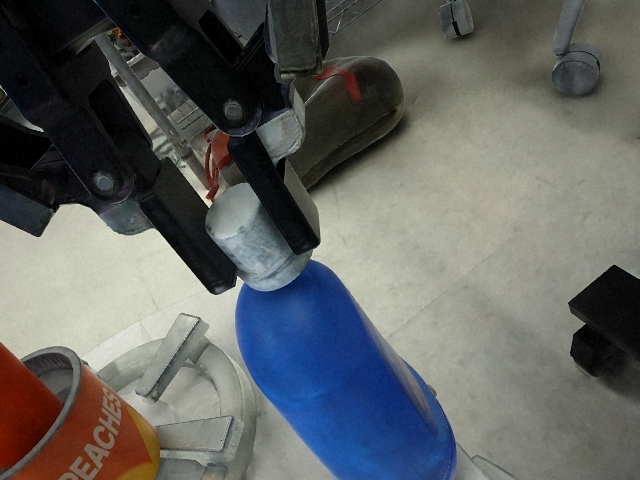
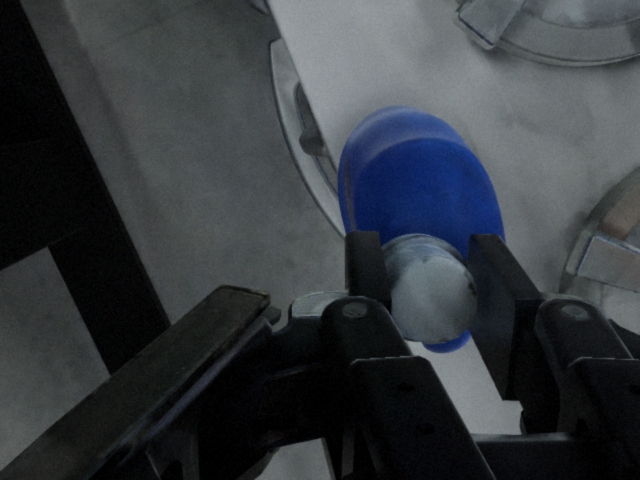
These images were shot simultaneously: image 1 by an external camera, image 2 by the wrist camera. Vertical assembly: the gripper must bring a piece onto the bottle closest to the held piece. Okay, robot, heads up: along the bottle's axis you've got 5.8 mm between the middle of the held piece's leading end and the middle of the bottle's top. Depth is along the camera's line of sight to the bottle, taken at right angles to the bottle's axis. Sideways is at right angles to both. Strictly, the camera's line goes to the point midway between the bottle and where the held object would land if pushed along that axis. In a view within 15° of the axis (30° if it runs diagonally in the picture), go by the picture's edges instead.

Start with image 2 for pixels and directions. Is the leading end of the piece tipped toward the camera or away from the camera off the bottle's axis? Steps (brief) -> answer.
Leading end at (414, 285)
20 mm back along its center line: (430, 297)
If it were straight, that would be at (423, 308)
The difference has a component of 6.7 px toward the camera
At about 4.43 px/mm, that's 6.7 / 4.43 = 1.5 mm
Its rear end leans asin(1.5 / 20) = 4° that way, so its leading end points away from the camera
=> away
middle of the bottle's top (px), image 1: (266, 283)
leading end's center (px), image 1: (278, 255)
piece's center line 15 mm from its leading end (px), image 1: (250, 227)
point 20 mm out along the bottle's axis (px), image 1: (232, 240)
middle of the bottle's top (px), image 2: (442, 267)
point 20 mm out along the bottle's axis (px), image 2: (454, 287)
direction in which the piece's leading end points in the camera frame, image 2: [-0.05, -0.07, 1.00]
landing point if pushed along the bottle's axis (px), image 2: (412, 279)
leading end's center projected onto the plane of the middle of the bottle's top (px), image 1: (286, 266)
